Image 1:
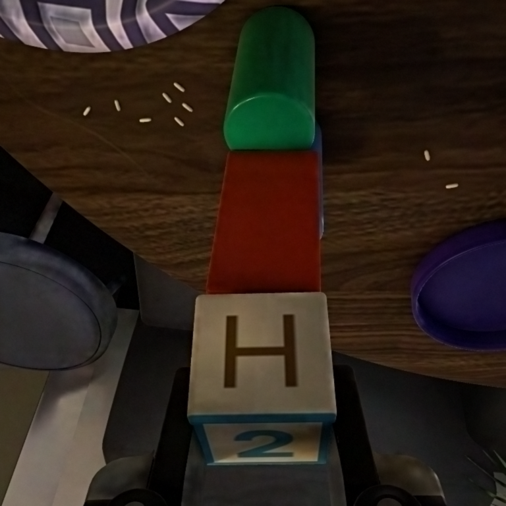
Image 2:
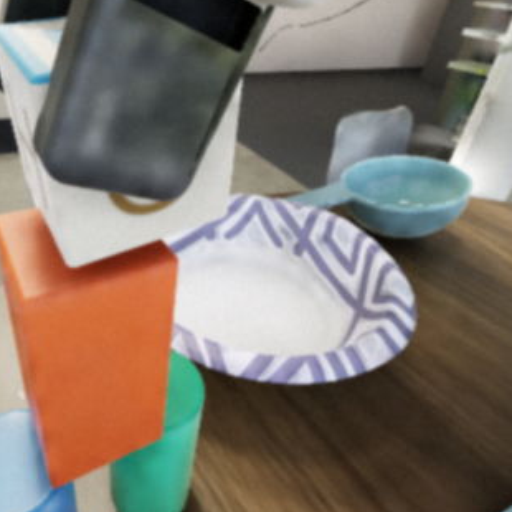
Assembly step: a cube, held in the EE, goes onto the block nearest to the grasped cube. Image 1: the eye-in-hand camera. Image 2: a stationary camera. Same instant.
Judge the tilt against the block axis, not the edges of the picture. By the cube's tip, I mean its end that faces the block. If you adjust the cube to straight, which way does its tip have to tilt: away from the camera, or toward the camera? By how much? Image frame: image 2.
Toward the camera, 5.3 degrees

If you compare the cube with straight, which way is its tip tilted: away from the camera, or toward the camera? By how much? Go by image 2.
Away from the camera, 5.3 degrees

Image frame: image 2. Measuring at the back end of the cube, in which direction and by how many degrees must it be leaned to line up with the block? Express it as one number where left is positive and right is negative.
-4.2°

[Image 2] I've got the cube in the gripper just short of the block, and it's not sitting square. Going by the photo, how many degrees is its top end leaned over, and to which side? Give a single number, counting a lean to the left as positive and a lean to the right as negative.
4.2°

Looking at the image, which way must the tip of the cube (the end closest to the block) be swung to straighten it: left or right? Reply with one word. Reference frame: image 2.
left

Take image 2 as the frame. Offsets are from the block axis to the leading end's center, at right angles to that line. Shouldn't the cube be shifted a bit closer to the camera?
Yes

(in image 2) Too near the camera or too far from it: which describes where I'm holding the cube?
Too far from it.

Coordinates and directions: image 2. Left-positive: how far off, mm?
-8 mm

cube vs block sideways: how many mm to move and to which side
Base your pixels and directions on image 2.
8 mm, left

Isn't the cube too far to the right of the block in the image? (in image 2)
Yes
